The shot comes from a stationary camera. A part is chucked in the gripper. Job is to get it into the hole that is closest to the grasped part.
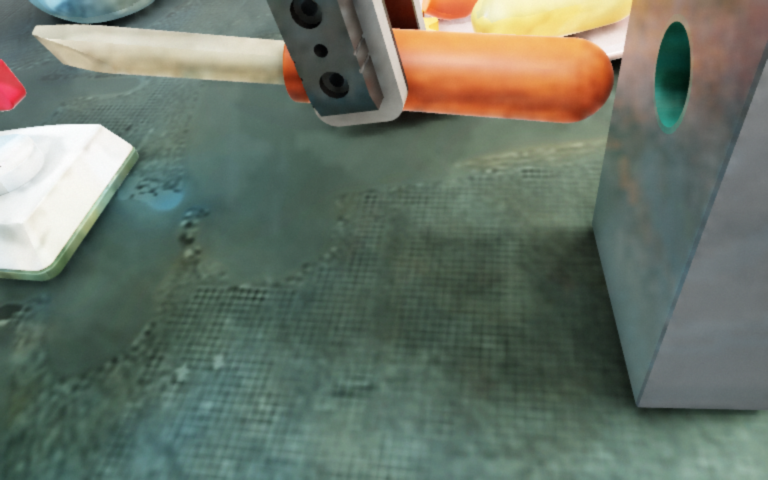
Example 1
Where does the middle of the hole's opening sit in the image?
(671,75)
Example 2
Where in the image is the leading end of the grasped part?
(613,84)
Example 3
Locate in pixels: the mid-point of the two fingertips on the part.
(370,60)
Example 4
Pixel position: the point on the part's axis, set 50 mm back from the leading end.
(399,70)
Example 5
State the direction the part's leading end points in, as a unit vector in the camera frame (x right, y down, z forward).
[0.97, 0.13, -0.20]
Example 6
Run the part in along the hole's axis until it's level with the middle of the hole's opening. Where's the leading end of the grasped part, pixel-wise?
(668,80)
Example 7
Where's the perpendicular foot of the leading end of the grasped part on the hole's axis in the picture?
(614,79)
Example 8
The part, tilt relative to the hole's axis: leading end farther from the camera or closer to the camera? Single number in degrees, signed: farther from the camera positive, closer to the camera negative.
-5
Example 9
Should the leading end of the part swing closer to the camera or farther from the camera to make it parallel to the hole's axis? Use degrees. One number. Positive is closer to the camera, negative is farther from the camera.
-5
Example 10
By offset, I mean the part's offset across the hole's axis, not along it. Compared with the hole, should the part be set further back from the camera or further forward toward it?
Further forward
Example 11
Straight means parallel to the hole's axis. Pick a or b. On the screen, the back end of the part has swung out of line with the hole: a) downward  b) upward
b
